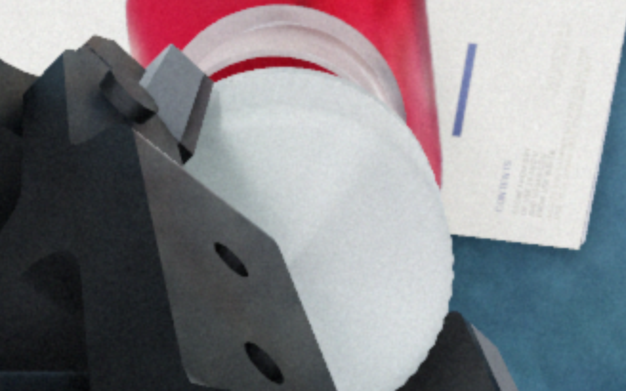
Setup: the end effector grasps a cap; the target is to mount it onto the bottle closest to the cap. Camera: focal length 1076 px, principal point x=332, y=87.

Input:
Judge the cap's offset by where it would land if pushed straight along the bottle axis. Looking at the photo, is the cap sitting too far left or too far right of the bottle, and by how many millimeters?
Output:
Too far right, 2.2 mm

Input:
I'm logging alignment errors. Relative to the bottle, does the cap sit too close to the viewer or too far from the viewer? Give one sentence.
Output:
It sits too far from the viewer.
